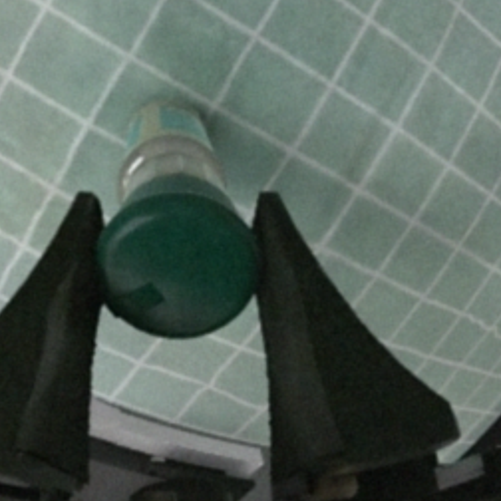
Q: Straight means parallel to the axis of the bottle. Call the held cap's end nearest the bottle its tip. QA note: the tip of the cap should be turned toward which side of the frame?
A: Left
